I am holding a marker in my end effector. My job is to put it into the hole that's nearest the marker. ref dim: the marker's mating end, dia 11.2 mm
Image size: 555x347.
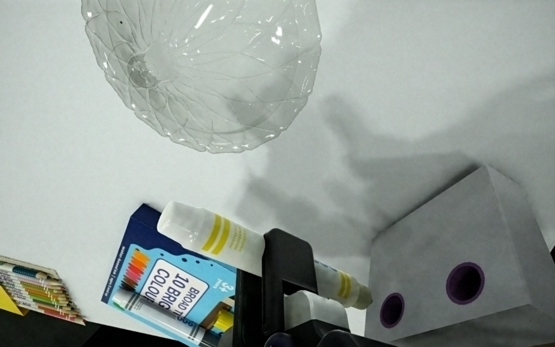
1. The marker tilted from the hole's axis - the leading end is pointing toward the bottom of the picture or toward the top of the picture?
up

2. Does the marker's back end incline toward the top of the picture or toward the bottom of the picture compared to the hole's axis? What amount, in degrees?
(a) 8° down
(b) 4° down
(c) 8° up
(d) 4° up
b

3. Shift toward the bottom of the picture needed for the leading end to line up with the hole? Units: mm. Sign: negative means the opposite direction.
-1.2

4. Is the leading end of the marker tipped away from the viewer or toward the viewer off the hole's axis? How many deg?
away, 22°

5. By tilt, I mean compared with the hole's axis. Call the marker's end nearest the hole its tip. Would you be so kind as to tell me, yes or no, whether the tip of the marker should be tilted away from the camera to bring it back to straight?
No

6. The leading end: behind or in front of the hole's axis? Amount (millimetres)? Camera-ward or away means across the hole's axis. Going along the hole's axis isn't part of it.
in front, 0.6 mm
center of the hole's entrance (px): (391, 309)
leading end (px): (371, 301)
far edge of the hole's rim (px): (383, 305)
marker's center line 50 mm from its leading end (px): (300, 271)
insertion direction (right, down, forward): [0.86, 0.50, 0.11]
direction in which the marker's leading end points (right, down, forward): [0.75, 0.46, 0.47]
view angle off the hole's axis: 55°
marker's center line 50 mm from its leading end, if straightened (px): (286, 254)
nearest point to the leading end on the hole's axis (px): (371, 298)
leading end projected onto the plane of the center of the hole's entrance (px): (391, 312)
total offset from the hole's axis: 1.4 mm
